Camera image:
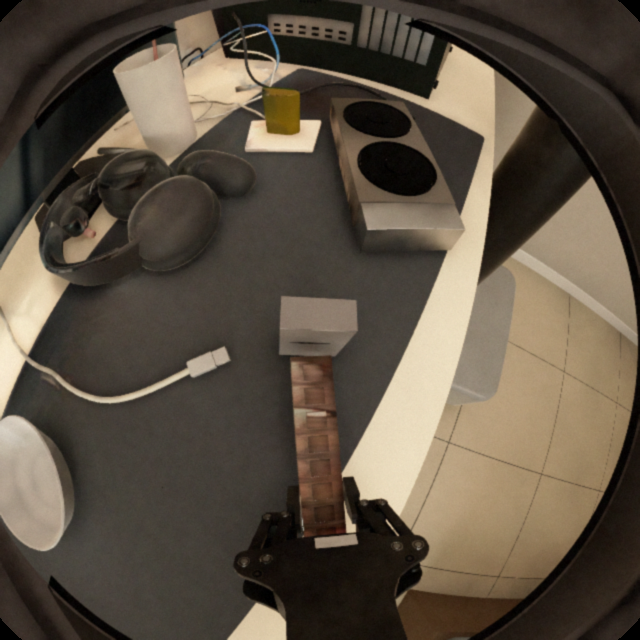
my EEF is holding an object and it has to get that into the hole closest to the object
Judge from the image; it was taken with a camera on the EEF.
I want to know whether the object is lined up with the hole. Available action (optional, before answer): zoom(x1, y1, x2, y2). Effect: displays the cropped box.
zoom(220, 290, 420, 490)
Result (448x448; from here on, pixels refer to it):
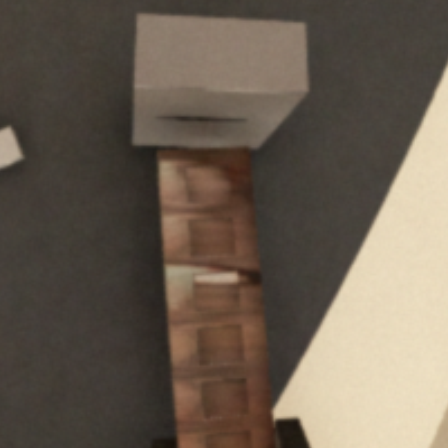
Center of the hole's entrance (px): [203, 119]
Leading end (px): [203, 148]
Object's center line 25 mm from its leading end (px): [209, 231]
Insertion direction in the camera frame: [0.00, -0.95, 0.32]
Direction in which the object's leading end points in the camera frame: [-0.08, -0.94, 0.34]
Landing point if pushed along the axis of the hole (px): [203, 121]

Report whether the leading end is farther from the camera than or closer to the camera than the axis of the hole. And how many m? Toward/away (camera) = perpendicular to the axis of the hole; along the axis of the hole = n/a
Can't tell exactly from this view: probably between 0.0030 m closer and 0.0090 m farther. A closer look or another angle would help.

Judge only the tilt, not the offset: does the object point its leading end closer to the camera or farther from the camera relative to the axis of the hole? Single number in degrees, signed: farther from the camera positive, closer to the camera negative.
1

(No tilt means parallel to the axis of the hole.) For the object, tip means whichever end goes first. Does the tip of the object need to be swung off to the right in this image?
Yes.

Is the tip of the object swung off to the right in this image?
No.
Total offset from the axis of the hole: 0.0025 m
